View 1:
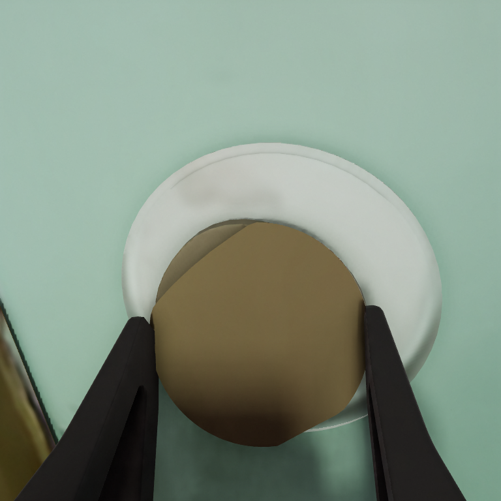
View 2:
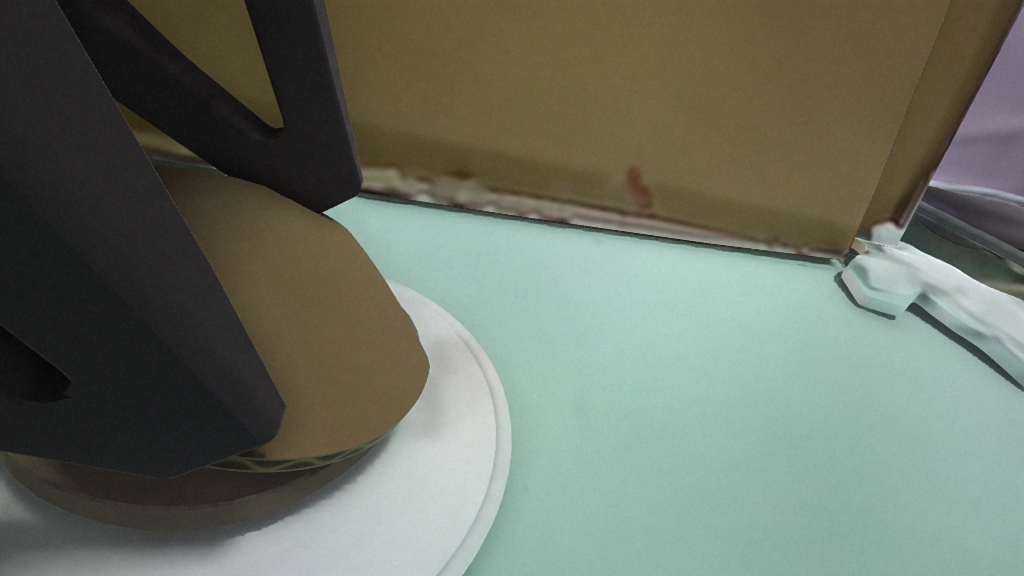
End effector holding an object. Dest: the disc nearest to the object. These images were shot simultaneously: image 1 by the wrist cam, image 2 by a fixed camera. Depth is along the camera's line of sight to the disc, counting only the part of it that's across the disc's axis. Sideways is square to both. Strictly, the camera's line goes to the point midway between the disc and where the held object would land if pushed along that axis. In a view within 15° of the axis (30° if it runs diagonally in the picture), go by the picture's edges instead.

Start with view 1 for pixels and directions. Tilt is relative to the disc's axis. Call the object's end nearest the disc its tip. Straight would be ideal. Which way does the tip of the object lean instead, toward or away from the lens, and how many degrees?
Away from the lens, 19°
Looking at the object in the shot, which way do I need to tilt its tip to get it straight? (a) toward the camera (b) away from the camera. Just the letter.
a
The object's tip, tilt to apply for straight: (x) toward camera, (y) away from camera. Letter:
x
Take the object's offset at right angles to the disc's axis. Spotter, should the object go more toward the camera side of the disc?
No
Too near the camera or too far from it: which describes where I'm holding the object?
Too near the camera.
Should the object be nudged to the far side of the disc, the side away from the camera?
Yes
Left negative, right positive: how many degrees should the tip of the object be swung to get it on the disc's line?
-8°
